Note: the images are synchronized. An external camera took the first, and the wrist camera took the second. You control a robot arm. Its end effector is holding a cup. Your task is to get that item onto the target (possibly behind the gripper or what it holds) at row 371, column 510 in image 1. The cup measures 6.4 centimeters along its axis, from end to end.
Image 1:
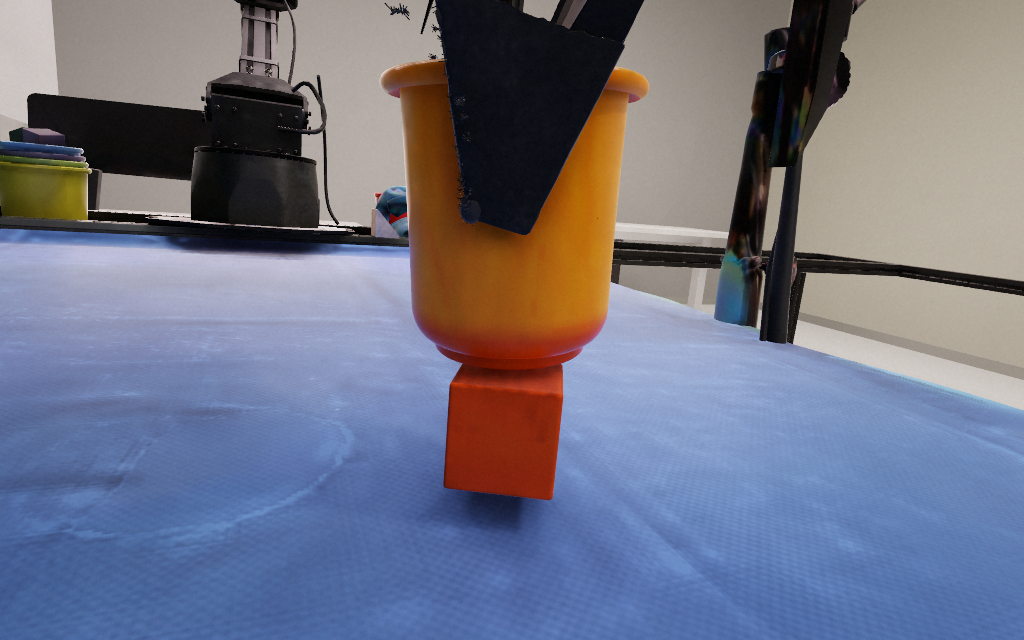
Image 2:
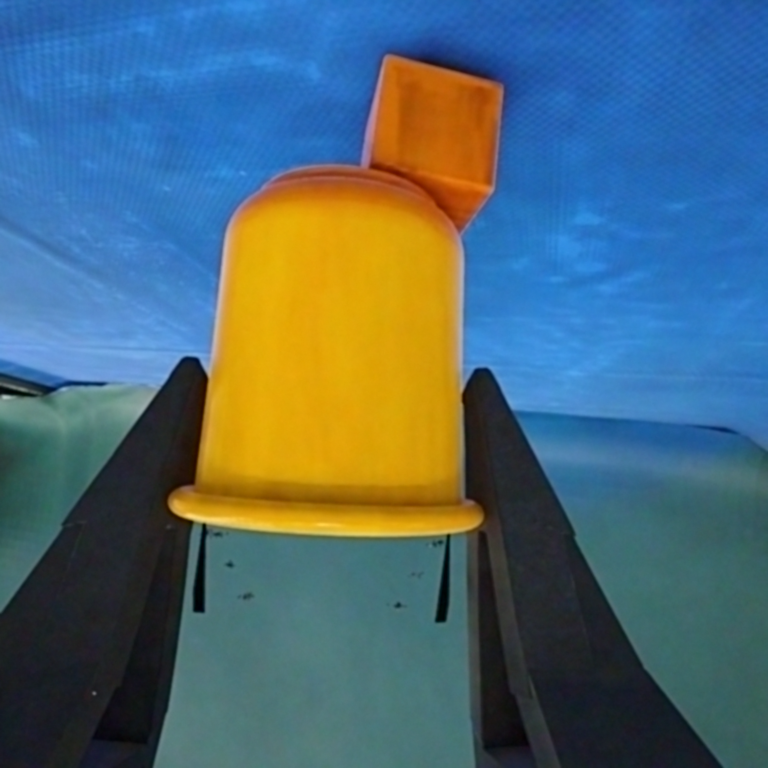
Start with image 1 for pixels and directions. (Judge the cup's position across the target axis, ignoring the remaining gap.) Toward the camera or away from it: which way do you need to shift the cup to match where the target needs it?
Toward
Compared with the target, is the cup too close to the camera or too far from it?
Too far
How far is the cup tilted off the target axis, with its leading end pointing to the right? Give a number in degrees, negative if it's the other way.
3
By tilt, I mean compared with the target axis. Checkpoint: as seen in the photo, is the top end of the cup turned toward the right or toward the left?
left
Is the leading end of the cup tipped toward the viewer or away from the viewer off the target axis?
away
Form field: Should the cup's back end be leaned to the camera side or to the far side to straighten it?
The back end should be leaned 4° to the far side.
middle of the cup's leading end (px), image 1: (509, 343)
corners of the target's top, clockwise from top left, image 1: (466, 352), (563, 362), (564, 395), (447, 383)
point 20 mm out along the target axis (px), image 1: (518, 287)
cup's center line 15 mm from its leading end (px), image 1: (510, 287)
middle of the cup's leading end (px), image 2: (349, 211)
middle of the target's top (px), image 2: (417, 207)
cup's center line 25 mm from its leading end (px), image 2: (341, 324)
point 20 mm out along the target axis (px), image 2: (407, 294)
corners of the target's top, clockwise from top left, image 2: (368, 162), (496, 190), (456, 243), (351, 222)
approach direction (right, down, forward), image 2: [0.12, -0.97, 0.20]
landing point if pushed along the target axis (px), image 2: (350, 198)
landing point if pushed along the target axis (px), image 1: (508, 355)
